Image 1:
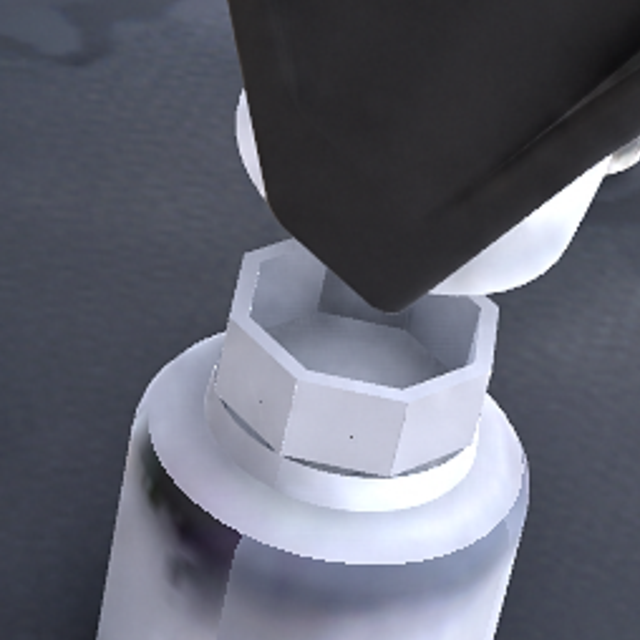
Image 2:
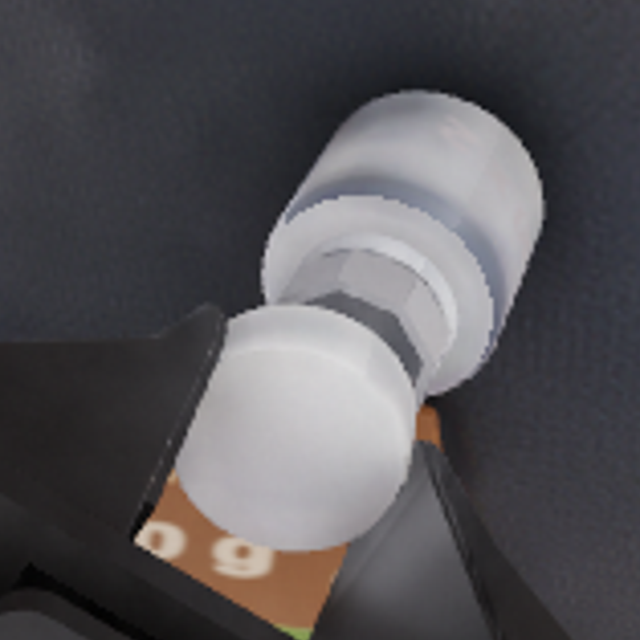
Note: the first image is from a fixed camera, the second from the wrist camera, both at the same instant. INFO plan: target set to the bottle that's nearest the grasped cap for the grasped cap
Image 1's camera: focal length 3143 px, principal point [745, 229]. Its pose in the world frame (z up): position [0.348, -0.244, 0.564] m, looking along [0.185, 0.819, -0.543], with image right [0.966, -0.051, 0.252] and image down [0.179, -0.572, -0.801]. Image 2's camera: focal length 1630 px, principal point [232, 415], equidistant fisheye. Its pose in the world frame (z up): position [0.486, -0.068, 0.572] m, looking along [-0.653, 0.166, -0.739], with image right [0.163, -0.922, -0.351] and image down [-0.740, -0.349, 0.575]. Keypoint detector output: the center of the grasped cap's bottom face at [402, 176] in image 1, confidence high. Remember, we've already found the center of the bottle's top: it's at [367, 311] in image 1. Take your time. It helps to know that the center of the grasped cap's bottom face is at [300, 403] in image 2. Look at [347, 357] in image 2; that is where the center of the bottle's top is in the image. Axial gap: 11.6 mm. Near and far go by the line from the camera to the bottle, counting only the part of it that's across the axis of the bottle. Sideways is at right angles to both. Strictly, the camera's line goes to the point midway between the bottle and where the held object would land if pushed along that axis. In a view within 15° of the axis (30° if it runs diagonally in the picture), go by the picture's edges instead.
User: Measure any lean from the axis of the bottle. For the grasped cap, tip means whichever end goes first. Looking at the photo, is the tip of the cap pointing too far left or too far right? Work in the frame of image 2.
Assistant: It's pointing too far left.
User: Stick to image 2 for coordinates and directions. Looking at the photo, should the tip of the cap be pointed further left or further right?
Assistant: It should be pointed further right.
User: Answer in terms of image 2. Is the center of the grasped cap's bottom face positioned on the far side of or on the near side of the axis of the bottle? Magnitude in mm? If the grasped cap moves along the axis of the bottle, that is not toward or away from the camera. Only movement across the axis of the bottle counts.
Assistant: 0 mm
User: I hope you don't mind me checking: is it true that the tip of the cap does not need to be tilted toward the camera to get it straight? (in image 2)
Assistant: No
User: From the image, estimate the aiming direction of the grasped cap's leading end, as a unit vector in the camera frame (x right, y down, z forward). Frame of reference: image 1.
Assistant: [-0.39, 0.68, 0.63]
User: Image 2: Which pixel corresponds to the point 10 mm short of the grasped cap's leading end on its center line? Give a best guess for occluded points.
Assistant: [287, 449]
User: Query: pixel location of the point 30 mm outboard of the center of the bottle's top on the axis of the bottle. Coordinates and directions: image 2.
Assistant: [263, 511]
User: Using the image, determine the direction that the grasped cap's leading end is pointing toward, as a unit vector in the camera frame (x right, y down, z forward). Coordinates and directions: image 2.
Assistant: [0.18, -0.51, 0.84]
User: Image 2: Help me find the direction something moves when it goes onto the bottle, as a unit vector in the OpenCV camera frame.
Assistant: [0.35, -0.57, 0.74]
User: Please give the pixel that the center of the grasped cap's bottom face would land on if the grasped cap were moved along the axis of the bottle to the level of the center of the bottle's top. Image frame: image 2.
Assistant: [331, 348]
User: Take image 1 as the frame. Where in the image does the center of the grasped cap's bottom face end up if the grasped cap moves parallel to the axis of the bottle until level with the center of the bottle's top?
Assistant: [374, 296]
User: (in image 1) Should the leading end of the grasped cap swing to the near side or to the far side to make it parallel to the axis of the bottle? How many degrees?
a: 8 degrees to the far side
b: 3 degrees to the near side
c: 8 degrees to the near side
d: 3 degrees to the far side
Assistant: c
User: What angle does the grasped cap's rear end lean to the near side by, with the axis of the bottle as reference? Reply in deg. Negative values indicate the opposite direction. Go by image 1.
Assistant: +8
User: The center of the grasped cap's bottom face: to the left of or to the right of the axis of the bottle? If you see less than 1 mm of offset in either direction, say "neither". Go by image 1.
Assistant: neither
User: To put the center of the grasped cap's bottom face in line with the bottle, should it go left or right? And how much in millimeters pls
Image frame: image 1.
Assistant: 0 mm
